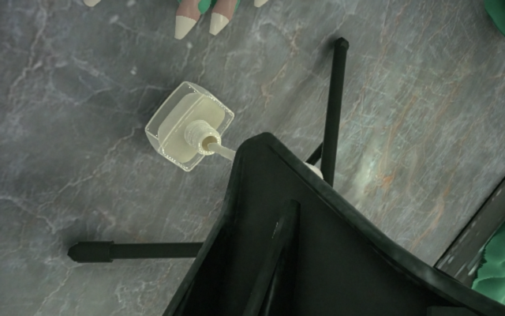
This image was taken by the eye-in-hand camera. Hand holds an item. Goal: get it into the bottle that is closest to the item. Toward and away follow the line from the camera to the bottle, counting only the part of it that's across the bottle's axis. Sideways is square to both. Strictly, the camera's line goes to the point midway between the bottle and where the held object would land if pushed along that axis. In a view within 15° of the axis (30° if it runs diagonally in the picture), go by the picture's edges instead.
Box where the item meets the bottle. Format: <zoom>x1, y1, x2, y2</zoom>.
<zoom>180, 100, 280, 200</zoom>
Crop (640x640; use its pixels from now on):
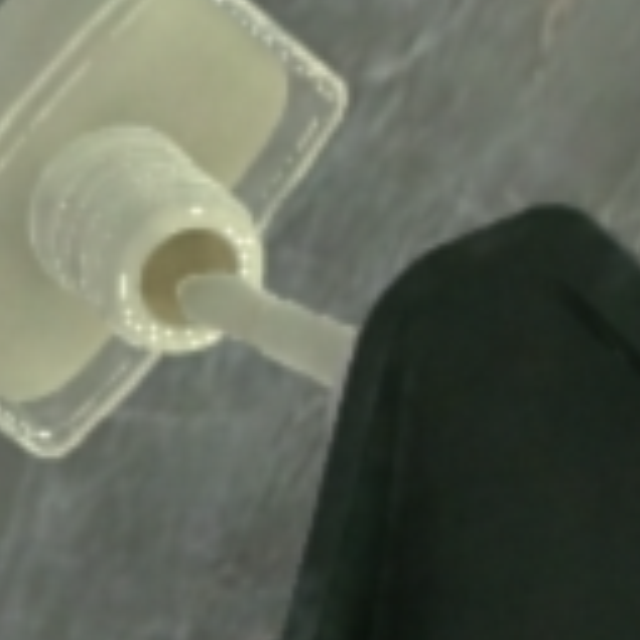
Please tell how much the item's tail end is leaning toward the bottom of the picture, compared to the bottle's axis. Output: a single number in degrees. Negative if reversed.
-8
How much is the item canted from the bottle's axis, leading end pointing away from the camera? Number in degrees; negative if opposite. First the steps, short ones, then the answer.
Leading end at (191, 288)
10 mm back along its center line: (274, 326)
If it were straight, that would be at (254, 340)
The difference has a component of 8.1 px further from the camera
At about 13.53 px/mm, that's 8.1 / 13.53 = 0.6 mm
Its tail end leans asin(0.6 / 10) = 3° that way, so its leading end points nearer to the camera
Answer: -3
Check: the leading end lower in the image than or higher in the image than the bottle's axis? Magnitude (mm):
0.4 mm lower
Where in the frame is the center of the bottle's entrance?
(189, 278)
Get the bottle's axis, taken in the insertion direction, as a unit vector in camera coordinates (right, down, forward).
[-0.48, -0.35, 0.80]
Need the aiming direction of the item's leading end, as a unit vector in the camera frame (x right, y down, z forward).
[-0.60, -0.27, 0.75]
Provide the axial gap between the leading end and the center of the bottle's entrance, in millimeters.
1.2
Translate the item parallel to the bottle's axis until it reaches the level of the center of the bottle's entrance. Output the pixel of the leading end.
(184, 281)
